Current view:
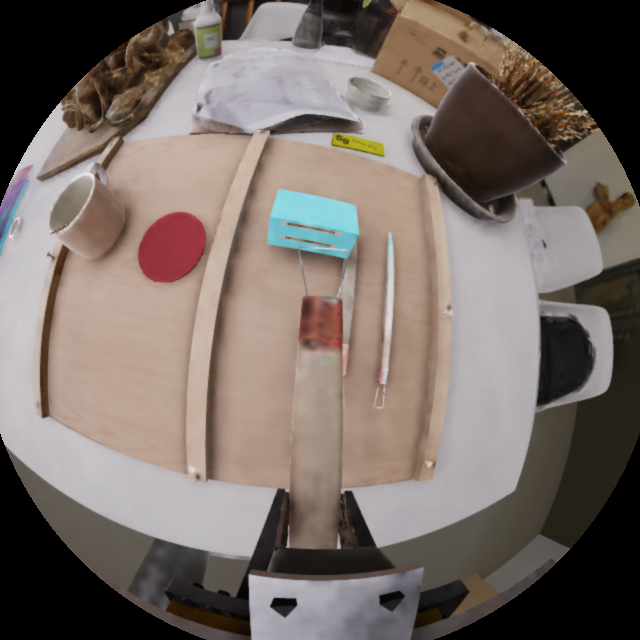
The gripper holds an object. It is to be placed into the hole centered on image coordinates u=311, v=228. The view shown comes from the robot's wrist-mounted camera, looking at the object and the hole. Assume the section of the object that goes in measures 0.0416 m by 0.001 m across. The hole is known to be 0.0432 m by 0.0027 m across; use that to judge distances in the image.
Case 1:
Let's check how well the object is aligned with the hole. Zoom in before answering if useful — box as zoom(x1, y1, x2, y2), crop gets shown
zoom(190, 120, 500, 430)
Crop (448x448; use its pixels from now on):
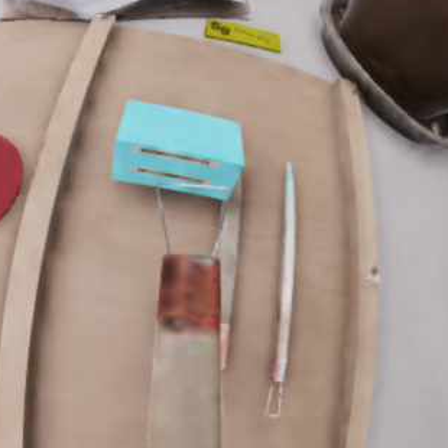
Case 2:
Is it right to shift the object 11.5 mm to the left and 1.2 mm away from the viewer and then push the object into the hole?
No. Roll the object 10° clockwise, as seen from its tail end. Then make that move, and guide it straight in.
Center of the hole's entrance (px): (175, 156)
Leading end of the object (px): (194, 184)
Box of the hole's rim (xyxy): [140, 148, 210, 164]
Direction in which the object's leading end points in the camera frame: [0.04, -0.89, 0.46]
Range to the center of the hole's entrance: 20.7 cm
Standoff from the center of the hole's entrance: 25.2 mm
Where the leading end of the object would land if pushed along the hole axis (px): (195, 155)
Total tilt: 0°
